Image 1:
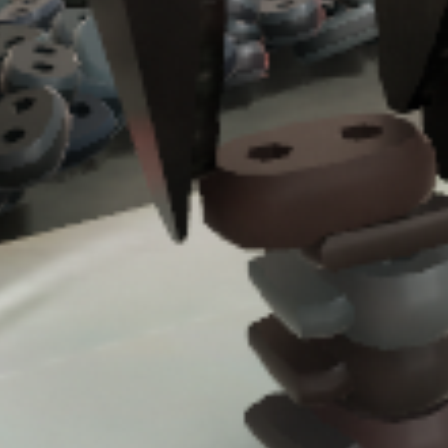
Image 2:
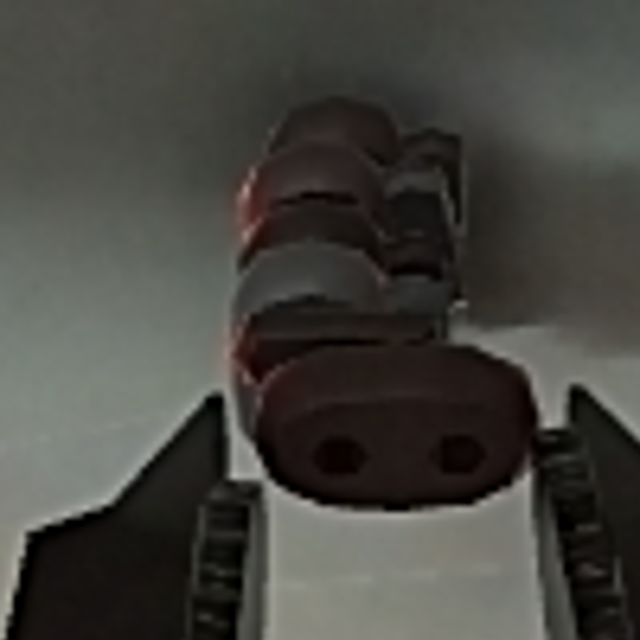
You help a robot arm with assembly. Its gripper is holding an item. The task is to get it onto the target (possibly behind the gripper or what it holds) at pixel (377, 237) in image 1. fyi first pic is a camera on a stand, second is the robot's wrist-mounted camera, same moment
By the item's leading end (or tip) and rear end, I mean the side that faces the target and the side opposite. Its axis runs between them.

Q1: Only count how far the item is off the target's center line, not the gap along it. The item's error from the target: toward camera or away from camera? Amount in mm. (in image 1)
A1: Toward camera, 5.1 mm.
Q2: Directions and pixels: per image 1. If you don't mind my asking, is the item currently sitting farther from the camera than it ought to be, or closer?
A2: closer
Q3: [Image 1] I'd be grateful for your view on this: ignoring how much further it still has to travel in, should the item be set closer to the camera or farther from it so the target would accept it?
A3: farther
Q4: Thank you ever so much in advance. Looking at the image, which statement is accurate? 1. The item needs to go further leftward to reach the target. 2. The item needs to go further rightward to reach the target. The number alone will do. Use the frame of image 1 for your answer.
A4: 2
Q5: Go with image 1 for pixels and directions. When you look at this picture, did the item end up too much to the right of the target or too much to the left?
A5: left
